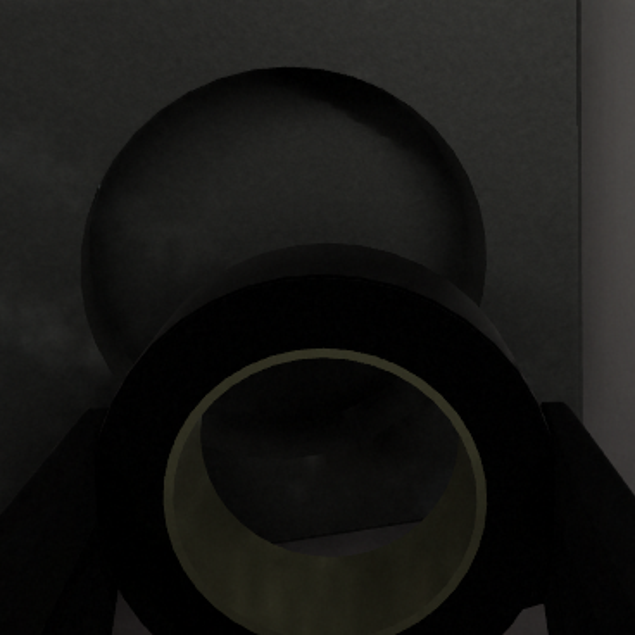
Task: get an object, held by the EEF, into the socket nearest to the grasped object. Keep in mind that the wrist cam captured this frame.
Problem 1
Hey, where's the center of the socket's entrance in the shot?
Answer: (290, 274)

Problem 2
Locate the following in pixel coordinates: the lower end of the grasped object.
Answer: (329, 438)

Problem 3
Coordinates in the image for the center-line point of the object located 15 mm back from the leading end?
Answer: (326, 482)

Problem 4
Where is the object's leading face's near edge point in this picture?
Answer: (268, 250)

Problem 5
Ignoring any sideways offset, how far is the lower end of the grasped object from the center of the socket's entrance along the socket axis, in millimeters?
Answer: 12.5 mm

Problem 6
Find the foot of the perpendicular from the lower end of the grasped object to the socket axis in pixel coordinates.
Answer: (299, 299)

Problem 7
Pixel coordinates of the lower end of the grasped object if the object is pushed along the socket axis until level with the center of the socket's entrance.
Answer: (317, 402)

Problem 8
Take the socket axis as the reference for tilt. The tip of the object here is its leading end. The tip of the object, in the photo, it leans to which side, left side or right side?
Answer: right

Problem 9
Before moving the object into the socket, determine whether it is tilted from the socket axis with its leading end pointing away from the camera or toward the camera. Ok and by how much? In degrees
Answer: Away, 7 degrees

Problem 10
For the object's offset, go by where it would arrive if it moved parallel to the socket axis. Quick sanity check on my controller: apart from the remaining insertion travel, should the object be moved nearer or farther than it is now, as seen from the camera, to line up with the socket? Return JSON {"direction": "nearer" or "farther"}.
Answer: {"direction": "nearer"}

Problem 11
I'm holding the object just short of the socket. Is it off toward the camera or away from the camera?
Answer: It's off away from the camera.
